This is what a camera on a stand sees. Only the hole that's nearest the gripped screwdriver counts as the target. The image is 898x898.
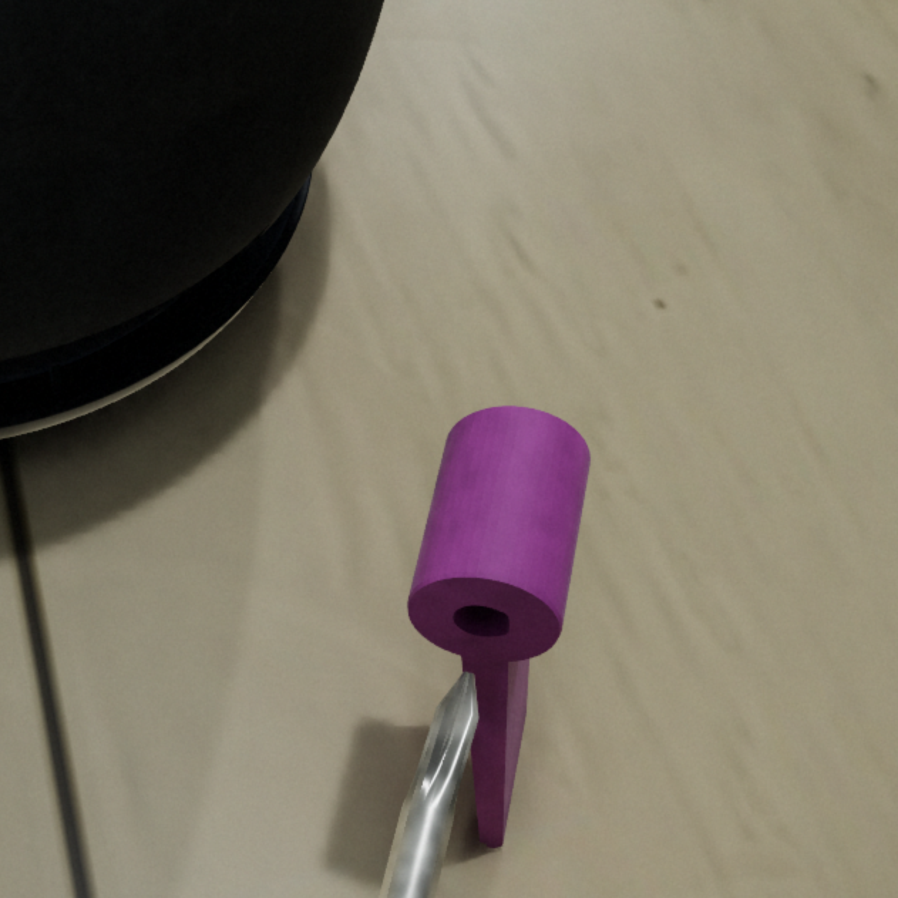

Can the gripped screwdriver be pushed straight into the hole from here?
No. Tilt the gripped screwdriver's back end 2° right and 12° to the near side, pivoting on its leading end. Then push it straight in.
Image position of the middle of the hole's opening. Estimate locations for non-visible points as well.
(482, 621)
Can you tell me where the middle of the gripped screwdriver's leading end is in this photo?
(468, 673)
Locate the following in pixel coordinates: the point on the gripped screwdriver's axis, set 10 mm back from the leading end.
(446, 759)
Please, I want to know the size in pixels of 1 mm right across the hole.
9.1
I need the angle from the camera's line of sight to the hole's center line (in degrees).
58
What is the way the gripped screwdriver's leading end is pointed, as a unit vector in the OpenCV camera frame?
[0.28, -0.92, 0.26]
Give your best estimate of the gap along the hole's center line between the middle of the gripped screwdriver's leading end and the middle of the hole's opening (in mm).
7
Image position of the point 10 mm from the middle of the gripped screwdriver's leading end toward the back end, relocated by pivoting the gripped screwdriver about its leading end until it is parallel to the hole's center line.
(451, 753)
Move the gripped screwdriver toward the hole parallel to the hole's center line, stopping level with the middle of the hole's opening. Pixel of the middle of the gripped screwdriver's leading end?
(479, 620)
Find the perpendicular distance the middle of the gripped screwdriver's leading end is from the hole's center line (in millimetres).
0
